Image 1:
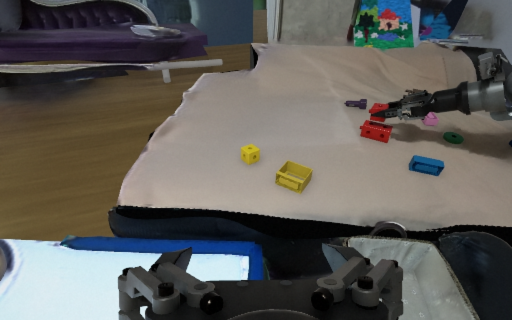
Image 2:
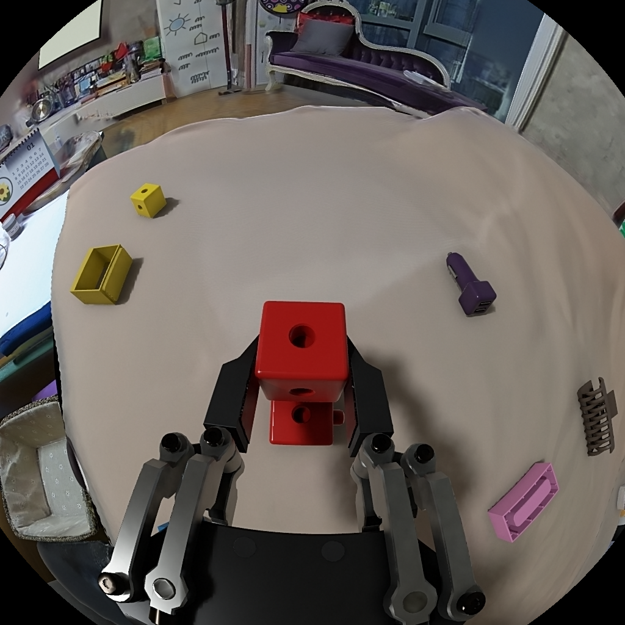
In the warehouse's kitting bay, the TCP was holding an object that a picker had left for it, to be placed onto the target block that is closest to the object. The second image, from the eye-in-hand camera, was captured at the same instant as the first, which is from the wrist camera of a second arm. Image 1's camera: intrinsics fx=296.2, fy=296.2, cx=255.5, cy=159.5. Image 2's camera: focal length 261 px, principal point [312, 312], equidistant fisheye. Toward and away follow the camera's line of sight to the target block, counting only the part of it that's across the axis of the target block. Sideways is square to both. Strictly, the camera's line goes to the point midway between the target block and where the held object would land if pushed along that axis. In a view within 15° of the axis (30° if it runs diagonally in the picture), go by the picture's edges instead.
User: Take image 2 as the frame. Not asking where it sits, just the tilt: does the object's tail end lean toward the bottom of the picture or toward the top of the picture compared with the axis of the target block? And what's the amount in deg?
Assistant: 6 degrees up

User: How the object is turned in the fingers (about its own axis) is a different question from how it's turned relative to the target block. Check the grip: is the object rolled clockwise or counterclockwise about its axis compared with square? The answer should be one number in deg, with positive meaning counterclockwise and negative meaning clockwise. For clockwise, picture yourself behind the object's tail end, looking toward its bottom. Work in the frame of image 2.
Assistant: 1

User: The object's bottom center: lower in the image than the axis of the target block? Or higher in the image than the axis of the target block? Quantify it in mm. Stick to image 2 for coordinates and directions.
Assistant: 3 mm higher

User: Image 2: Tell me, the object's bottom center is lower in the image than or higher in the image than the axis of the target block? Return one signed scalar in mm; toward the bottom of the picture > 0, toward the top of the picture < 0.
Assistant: -3
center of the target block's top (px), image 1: [377, 125]
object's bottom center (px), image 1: [378, 118]
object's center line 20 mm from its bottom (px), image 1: [379, 111]
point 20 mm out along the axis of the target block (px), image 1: [379, 118]
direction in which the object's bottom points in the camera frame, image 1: [0.08, 0.84, 0.53]
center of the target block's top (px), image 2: [302, 383]
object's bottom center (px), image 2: [302, 369]
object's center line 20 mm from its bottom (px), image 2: [302, 352]
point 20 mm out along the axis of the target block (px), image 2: [302, 374]
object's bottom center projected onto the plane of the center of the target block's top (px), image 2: [302, 378]
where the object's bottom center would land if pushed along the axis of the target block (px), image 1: [376, 125]

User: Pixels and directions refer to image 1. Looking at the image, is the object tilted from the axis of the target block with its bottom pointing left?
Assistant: no

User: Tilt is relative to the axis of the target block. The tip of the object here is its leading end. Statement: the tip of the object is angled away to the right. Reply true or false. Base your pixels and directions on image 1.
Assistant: true
